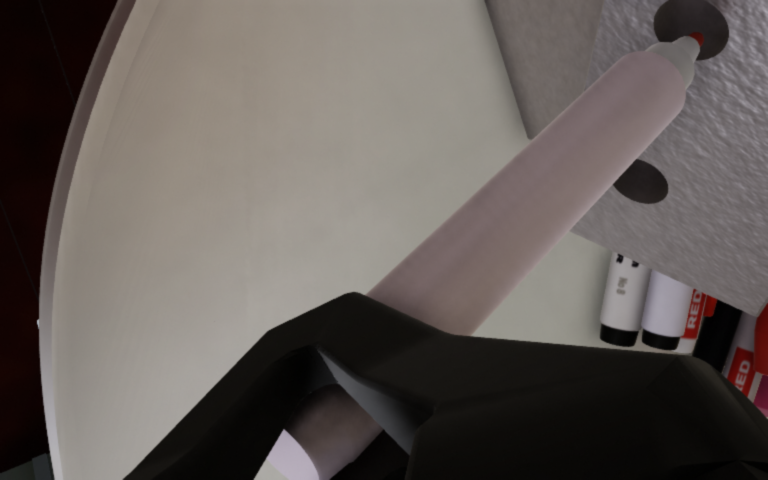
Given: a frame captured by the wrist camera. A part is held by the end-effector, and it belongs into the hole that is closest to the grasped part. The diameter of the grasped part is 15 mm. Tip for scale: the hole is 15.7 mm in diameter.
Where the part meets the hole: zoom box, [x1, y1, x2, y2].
[438, 0, 768, 330]
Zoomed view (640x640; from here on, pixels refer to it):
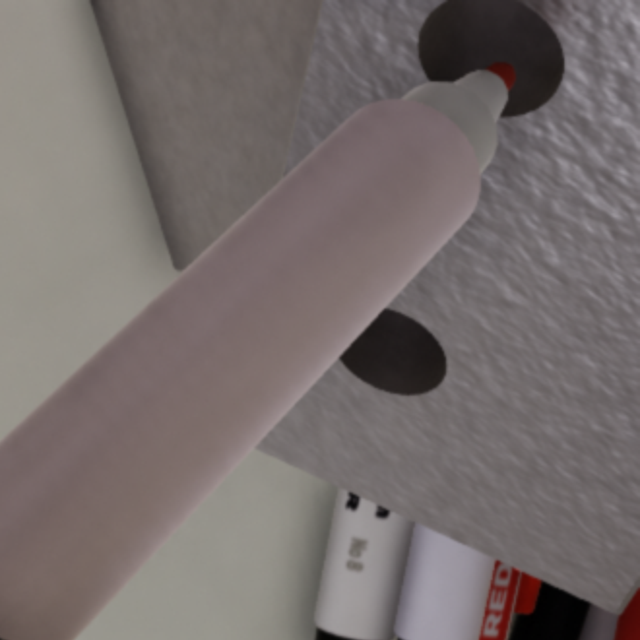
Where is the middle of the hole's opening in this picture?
[489, 57]
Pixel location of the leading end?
[508, 68]
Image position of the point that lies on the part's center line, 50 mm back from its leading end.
[269, 306]
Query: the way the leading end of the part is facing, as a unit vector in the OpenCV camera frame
[0.63, -0.55, 0.55]
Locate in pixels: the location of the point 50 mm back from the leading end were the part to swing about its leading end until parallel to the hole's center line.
[309, 394]
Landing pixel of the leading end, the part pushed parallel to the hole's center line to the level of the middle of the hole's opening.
[519, 51]
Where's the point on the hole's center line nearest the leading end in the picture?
[478, 73]
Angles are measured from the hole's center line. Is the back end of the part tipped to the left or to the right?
left
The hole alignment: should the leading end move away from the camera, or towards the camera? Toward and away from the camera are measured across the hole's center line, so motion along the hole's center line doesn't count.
away
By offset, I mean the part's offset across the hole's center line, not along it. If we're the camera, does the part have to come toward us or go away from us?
away from us
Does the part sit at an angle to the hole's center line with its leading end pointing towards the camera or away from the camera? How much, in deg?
away, 8°
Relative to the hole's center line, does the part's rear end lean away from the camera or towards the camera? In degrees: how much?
towards, 8°
